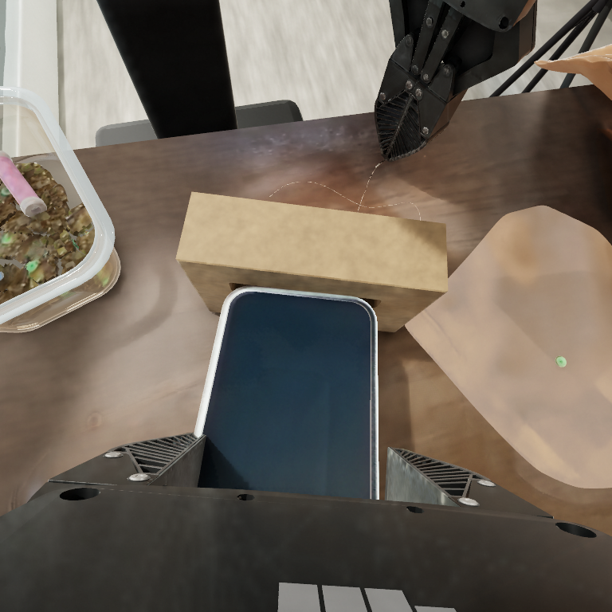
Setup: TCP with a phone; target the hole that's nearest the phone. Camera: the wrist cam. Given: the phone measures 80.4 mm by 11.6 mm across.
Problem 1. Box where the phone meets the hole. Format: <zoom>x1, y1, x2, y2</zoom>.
<zoom>170, 280, 480, 590</zoom>
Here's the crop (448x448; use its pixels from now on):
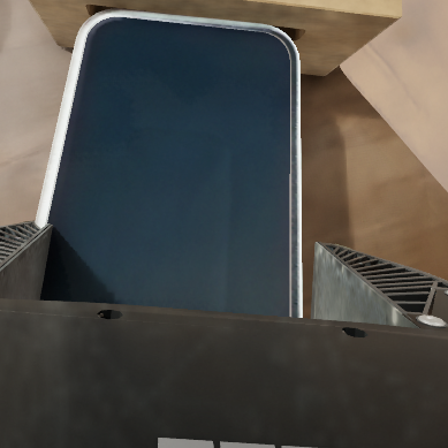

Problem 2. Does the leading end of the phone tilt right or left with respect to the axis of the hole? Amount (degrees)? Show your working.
Leading end at (191, 21)
50 mm back along its center line: (177, 152)
If it were straight, that would be at (177, 157)
The difference has a component of 0.5 px right
At about 2.97 px/mm, that's 0.5 / 2.97 = 0.2 mm
Its back end leans asin(0.2 / 50) = 0° that way
Answer: 0°

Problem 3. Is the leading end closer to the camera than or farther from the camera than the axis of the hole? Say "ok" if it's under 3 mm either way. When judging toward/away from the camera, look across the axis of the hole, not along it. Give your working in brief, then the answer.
Leading end at (191, 21), hole at (195, 23)
Gap along the axis ≈ 1.5 mm
Pushed straight in, it lands at (192, 17)
Its miss has a component of 5.5 px closer to the camera
Scale that way ≈ 0.91 px/mm
Offset = 5.5 / 0.91 = 6.0 mm
Answer: Closer

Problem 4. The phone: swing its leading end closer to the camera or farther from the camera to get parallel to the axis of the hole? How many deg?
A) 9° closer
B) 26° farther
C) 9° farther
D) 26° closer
A

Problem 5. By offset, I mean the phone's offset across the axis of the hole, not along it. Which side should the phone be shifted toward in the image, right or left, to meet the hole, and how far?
Right, 1.6 mm

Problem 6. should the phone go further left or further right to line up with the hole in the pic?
further right

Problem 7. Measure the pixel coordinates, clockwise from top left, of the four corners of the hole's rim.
(84, 3), (307, 29), (297, 41), (90, 17)

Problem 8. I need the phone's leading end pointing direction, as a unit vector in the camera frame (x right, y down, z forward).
[0.09, -0.88, 0.46]

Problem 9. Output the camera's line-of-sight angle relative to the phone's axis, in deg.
61

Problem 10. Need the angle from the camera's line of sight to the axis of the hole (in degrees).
70

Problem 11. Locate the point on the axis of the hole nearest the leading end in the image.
(195, 27)
